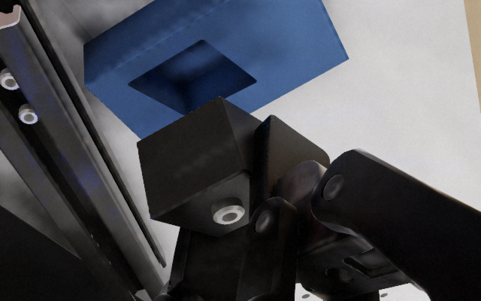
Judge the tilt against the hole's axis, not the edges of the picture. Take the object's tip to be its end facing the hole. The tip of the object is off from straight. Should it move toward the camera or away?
away
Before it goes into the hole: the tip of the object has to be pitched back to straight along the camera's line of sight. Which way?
Away from the lens
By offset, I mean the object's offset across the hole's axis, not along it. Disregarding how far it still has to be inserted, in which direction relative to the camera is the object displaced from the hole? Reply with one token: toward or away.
toward
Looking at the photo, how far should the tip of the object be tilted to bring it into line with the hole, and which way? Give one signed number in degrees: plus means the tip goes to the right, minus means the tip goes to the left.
1.7°
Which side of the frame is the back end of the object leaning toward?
Right
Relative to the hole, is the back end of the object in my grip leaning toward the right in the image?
Yes
